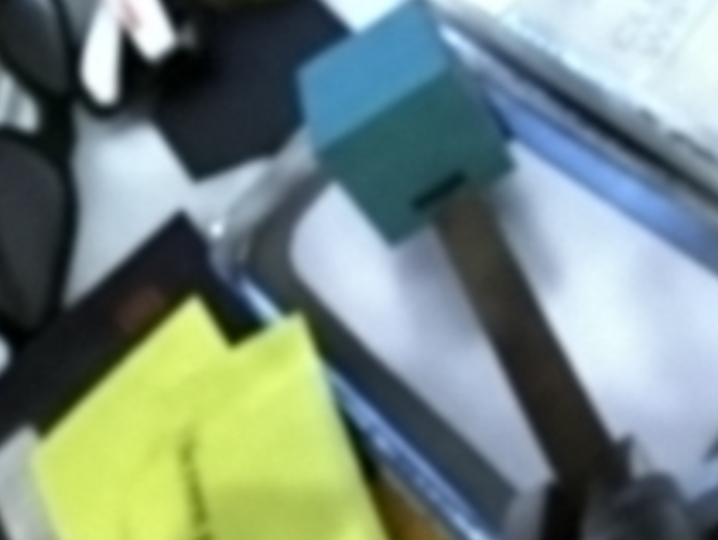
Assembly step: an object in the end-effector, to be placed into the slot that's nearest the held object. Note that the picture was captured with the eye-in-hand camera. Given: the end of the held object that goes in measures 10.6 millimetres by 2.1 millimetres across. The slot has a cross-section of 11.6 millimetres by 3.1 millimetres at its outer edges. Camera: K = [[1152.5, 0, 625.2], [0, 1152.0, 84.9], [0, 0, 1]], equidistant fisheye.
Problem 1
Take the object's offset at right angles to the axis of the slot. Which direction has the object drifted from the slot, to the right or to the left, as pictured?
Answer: It has drifted to the right.
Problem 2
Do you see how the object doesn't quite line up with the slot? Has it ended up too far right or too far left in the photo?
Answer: It's ended up too far right.
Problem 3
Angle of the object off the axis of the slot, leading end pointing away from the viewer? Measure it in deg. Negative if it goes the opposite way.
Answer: -24
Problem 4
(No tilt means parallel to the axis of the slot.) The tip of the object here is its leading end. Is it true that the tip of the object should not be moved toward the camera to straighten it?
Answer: Yes
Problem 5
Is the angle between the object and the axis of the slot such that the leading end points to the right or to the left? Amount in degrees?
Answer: Left, 5 deg
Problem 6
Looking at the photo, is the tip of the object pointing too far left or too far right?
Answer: It's pointing too far left.
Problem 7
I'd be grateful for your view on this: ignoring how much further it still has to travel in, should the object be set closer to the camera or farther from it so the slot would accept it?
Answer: farther
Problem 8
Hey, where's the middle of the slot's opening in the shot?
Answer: (438, 192)
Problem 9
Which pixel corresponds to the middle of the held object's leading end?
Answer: (453, 199)
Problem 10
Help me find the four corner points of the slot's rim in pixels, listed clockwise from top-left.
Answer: (408, 202), (459, 169), (468, 181), (417, 213)
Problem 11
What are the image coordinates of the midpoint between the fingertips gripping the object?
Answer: (611, 519)
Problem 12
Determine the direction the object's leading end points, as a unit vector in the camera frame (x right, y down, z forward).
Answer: [-0.45, -0.69, 0.57]
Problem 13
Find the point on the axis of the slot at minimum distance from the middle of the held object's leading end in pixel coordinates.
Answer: (447, 217)
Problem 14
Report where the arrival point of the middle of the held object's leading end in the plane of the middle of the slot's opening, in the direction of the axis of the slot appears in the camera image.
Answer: (444, 174)
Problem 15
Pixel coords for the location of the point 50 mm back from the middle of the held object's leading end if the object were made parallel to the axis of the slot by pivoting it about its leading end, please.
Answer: (522, 370)
